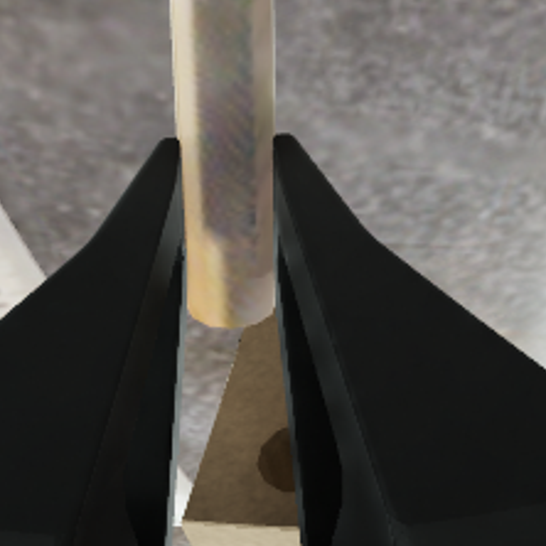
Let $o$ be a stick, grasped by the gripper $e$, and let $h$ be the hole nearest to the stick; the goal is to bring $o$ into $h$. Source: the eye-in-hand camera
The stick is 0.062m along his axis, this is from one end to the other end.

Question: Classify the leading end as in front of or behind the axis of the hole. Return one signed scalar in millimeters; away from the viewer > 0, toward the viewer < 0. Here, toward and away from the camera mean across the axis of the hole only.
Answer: 8.8
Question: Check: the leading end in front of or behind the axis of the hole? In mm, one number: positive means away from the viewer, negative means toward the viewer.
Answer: 8.8
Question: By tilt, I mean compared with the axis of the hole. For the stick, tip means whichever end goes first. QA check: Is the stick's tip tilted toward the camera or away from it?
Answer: The tip is tilted 5° toward the camera.
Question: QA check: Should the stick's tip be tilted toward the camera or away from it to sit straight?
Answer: The tip should be tilted 5° away from the camera.
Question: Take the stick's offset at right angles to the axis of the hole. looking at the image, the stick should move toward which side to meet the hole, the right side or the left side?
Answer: the right side
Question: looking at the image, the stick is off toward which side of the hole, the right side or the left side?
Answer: the left side
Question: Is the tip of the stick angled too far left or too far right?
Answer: Too far left
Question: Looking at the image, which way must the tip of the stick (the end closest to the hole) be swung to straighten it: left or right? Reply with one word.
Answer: right
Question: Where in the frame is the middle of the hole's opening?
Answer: [305, 456]
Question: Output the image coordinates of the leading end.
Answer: [231, 303]
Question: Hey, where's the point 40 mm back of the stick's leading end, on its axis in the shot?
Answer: [222, 63]
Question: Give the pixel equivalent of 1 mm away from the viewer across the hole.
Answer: 4.3
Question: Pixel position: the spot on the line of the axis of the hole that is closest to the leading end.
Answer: [270, 331]
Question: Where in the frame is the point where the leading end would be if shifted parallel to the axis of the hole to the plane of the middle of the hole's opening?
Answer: [269, 427]
